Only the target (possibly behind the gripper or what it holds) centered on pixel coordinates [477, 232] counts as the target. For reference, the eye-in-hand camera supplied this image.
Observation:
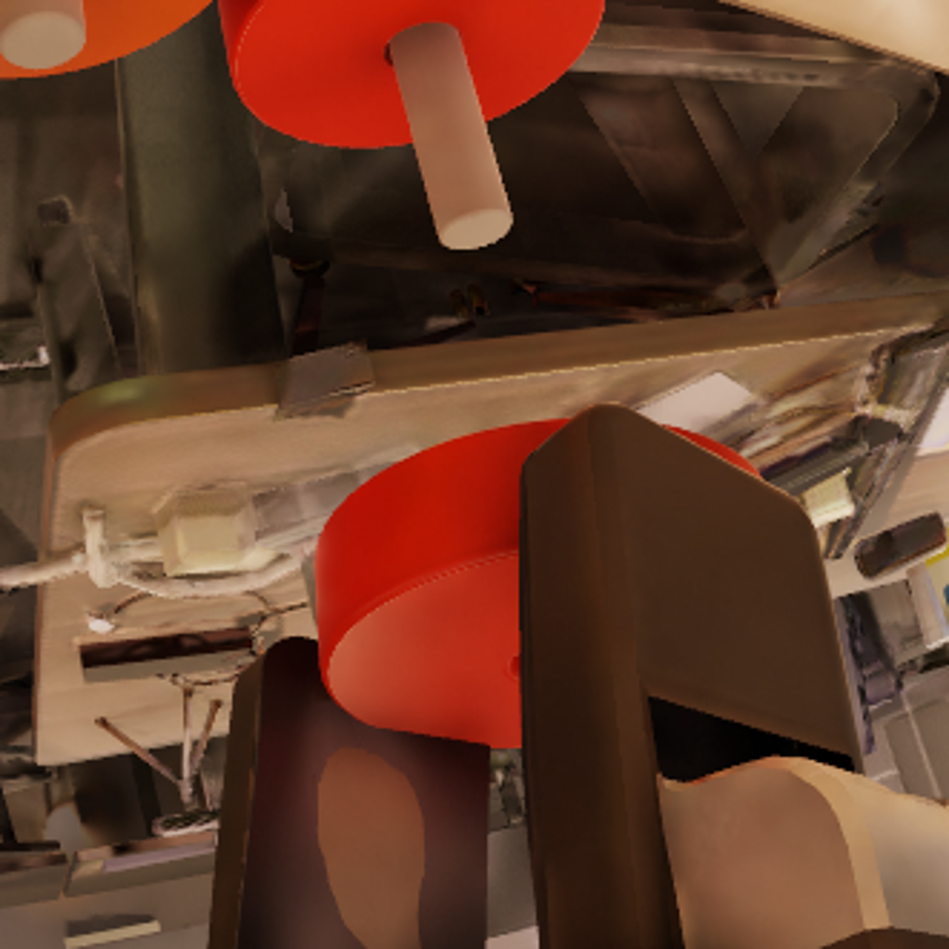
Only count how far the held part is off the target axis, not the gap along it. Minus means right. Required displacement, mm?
-1.8 mm

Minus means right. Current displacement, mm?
1.8 mm

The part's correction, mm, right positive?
1.8 mm

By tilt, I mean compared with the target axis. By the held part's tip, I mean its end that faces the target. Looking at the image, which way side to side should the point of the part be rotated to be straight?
Left

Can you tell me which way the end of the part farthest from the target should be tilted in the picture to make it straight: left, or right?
Right

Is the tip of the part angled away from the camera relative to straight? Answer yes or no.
yes

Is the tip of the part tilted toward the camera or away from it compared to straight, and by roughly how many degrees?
Away from the camera, 16°

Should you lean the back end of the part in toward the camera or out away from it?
away

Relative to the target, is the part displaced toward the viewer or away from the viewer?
Toward the viewer
